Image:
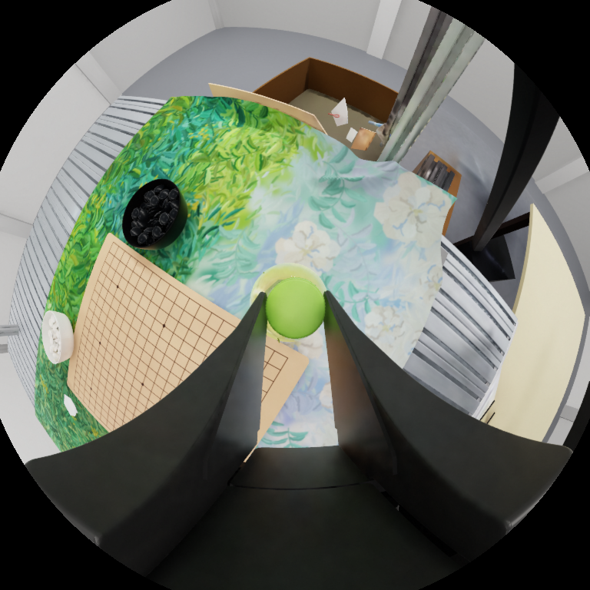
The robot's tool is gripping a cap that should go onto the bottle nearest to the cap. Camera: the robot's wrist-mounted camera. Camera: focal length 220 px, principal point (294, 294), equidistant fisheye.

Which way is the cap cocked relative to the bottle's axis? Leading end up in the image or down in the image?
up
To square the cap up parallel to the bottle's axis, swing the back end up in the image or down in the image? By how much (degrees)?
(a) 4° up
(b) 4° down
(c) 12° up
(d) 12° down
a
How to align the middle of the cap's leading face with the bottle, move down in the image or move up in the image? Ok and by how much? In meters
up, 0.0031 m
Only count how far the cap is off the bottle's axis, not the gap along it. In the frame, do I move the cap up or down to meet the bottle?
up
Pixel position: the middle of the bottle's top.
(286, 301)
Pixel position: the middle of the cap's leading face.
(295, 306)
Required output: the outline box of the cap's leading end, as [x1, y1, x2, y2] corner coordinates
[266, 277, 323, 335]
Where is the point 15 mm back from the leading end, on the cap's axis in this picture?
(295, 308)
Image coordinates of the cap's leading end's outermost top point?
(295, 277)
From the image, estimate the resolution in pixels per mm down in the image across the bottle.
1.7
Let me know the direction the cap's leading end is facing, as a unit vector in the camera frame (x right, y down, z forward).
[-0.01, -0.02, 1.00]
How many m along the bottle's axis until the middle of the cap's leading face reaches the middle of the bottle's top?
Hard to tell from nearly end-on: probably 0.0000 to 0.0110 m. A side view would settle it.
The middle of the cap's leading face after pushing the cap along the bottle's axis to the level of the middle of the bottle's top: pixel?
(295, 306)
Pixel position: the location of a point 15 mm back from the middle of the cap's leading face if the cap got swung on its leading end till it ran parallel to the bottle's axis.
(295, 306)
